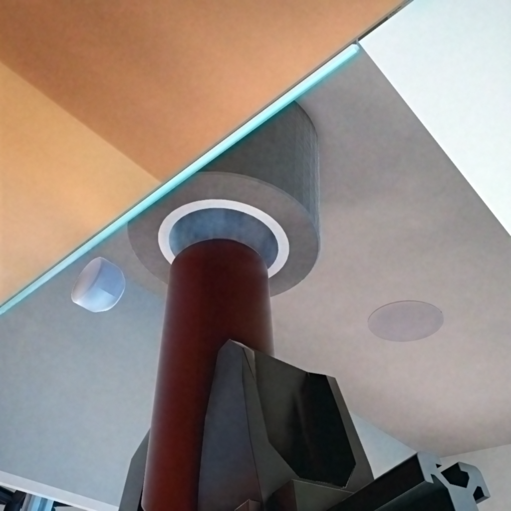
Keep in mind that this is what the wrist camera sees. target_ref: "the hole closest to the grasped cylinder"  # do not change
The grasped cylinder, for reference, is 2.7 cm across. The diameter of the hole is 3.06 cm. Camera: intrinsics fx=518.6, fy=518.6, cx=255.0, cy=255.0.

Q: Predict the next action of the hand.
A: Swing the grasped cylinder's tail end 5° left and 10° to the far side, pivoting on its leading end. Shift the grasped cylinder 3.8 mm to the near side. Then push it straight in.

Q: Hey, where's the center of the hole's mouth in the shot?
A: [223, 247]

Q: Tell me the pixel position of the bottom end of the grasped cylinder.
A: [219, 274]

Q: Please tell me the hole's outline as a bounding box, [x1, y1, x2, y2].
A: [168, 208, 278, 280]

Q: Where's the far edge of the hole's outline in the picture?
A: [218, 279]

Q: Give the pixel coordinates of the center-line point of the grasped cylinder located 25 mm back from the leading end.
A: [217, 346]

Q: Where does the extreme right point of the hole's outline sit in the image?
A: [277, 255]

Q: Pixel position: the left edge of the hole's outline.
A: [168, 239]

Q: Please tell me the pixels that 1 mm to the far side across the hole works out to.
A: 2.3

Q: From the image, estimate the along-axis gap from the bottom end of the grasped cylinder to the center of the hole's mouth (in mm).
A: 6.9 mm

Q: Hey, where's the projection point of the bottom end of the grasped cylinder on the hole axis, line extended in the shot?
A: [220, 266]

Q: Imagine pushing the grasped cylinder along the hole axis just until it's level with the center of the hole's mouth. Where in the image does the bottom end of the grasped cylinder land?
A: [221, 255]

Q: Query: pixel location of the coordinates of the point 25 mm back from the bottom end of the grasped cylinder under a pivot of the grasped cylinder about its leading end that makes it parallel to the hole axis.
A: [207, 355]
